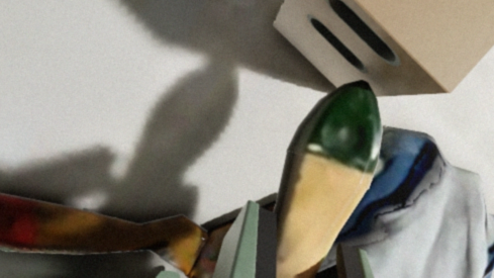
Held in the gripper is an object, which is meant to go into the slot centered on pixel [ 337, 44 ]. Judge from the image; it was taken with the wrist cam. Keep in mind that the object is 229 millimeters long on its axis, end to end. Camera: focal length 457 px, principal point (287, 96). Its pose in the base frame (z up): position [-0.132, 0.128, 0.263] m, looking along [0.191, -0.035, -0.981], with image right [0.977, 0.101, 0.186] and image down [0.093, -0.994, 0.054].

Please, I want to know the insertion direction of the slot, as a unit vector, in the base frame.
[0.62, 0.78, 0.00]
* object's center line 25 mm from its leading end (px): (342, 134)
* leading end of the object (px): (364, 82)
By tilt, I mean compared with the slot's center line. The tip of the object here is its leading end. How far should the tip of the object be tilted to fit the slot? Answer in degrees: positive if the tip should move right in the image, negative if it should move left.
+19°
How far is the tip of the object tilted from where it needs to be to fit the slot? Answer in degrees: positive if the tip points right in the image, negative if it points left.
-19°
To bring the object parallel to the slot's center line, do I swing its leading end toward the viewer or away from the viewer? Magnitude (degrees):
7° toward
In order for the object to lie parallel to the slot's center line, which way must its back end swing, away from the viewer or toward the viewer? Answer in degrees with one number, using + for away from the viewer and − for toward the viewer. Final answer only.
7
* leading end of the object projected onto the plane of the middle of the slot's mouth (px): (368, 77)
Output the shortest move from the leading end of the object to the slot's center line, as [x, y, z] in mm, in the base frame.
[-15.8, 12.5, 1.4]
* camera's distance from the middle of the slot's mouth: 19.5 cm
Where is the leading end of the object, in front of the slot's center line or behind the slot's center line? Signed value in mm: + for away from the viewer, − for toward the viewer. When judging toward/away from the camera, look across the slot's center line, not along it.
5.9
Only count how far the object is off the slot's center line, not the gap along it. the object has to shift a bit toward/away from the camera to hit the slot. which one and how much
toward, 5.9 mm
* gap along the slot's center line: 2.6 mm
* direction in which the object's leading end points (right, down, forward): [0.41, -0.89, 0.22]
